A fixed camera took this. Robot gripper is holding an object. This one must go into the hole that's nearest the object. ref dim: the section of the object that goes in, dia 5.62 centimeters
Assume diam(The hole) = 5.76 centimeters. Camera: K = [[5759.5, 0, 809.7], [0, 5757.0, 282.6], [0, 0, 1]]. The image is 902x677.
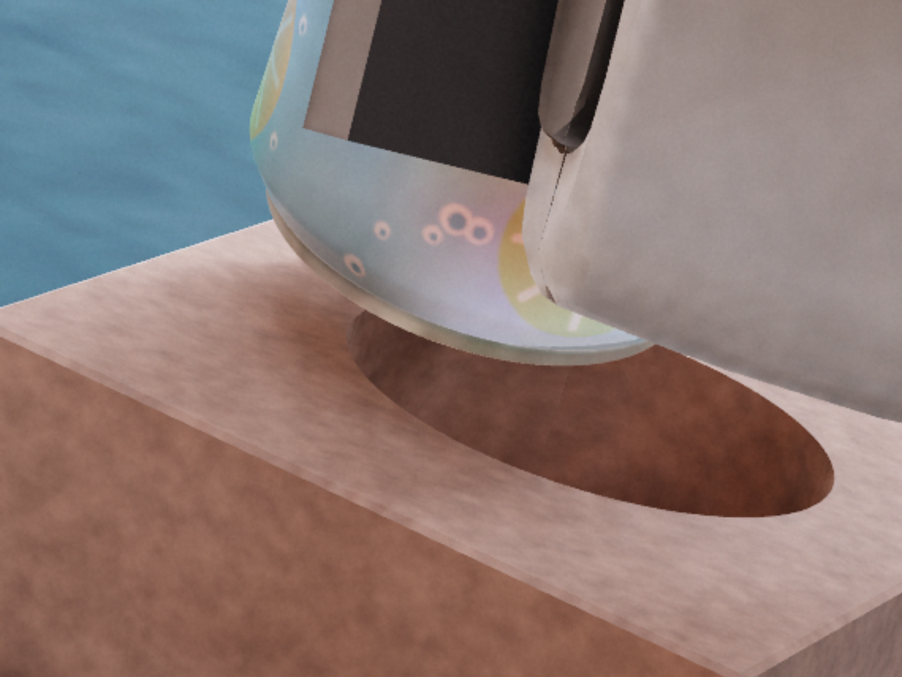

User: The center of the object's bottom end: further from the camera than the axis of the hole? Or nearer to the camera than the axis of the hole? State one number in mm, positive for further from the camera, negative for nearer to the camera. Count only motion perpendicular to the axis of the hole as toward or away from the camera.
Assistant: -2.7
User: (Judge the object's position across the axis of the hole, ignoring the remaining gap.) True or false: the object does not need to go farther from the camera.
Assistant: False
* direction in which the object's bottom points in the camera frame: [-0.32, 0.82, 0.47]
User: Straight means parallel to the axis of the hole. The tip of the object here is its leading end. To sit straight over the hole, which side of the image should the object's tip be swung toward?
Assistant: Right
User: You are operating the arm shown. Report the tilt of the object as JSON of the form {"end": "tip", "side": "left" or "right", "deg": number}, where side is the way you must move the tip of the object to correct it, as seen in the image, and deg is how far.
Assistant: {"end": "tip", "side": "right", "deg": 2}
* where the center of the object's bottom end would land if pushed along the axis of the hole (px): (436, 362)
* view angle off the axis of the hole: 72 deg
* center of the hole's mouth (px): (591, 404)
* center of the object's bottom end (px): (474, 243)
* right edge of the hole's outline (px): (837, 483)
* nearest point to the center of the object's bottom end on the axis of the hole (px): (630, 286)
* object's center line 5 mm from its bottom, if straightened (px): (488, 201)
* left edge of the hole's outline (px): (344, 324)
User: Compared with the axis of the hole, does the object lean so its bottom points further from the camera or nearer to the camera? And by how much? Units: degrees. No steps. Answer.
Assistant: 12 deg further
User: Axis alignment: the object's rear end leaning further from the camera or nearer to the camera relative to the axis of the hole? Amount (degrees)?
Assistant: 12 deg nearer
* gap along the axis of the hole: 14.5 mm
